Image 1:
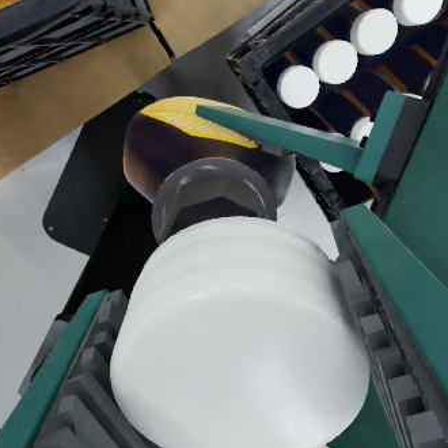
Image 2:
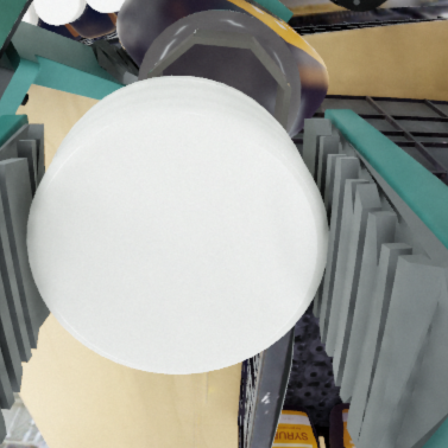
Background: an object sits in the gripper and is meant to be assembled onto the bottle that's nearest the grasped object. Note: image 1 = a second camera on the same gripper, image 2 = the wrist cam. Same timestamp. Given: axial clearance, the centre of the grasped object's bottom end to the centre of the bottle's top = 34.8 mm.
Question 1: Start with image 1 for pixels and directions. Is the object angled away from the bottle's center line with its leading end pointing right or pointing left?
Right
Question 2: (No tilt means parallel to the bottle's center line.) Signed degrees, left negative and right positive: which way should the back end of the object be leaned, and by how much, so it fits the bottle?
+5.9°
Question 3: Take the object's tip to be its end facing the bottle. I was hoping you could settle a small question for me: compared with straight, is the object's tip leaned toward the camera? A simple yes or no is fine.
Yes
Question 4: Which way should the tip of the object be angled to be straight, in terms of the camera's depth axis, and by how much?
Away from the camera, 2.5°
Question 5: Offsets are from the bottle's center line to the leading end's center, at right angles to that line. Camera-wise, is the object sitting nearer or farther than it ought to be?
nearer
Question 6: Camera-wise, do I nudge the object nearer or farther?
farther
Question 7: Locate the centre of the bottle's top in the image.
[216, 246]
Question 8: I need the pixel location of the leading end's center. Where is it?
[238, 306]
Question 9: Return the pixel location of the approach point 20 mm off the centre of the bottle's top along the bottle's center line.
[221, 288]
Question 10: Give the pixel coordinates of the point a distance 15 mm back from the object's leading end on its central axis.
[239, 372]
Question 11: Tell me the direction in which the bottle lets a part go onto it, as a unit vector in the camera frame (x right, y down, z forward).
[-0.08, -0.43, 0.90]
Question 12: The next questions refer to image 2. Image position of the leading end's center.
[177, 199]
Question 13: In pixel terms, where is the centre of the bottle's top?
[217, 110]
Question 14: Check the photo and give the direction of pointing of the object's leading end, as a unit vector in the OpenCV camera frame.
[-0.04, -0.32, 0.95]
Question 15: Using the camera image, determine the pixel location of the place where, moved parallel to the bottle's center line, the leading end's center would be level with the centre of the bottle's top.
[195, 132]
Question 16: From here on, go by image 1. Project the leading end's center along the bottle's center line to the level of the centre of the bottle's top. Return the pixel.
[225, 226]
